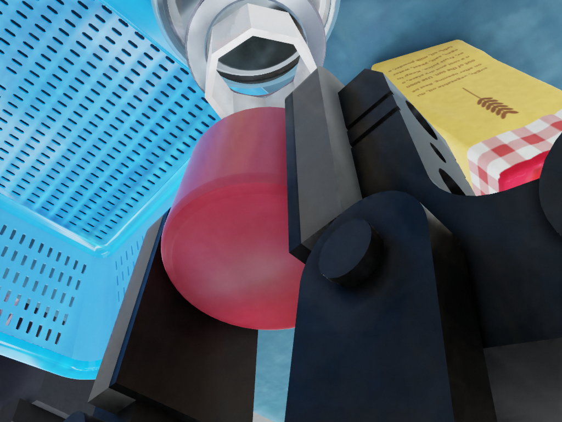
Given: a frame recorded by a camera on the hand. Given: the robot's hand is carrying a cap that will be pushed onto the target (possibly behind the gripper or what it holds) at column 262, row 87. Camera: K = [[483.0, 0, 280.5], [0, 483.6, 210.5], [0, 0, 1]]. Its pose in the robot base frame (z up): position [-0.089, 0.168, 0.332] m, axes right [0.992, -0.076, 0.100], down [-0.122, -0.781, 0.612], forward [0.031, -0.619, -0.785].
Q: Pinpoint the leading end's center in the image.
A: (272, 184)

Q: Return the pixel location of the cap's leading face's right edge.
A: (357, 178)

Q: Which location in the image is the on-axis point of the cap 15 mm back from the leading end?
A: (265, 241)

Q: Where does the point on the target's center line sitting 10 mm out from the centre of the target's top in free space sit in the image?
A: (266, 108)

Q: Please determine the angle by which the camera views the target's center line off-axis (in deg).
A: 24°

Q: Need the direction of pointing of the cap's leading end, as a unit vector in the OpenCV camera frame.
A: [0.05, -0.61, 0.79]

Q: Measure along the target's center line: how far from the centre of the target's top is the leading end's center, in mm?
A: 25.6 mm

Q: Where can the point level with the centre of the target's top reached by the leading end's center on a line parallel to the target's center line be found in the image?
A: (262, 117)

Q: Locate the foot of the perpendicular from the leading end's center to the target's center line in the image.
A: (273, 150)

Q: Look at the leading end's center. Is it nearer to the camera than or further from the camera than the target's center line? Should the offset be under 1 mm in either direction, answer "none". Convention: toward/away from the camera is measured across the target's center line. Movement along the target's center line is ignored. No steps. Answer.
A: Further

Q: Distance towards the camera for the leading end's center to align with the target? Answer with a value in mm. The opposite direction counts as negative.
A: 6.9

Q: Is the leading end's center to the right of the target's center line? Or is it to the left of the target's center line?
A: Left

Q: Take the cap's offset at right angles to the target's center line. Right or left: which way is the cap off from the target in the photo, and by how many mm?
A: Left, 1.1 mm

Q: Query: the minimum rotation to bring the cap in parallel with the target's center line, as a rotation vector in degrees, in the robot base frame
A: [1, 9, 0]

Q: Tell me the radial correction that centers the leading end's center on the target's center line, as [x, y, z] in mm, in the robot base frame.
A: [0.8, 6.9, 0.0]

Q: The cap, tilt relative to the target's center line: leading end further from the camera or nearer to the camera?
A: Further

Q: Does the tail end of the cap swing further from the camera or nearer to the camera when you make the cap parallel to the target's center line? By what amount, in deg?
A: Further, 2°

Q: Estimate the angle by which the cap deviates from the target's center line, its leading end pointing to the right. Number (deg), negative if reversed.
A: 9

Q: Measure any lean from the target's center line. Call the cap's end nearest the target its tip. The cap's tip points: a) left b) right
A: b

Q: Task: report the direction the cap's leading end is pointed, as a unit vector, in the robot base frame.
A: [0.15, -0.02, -0.99]
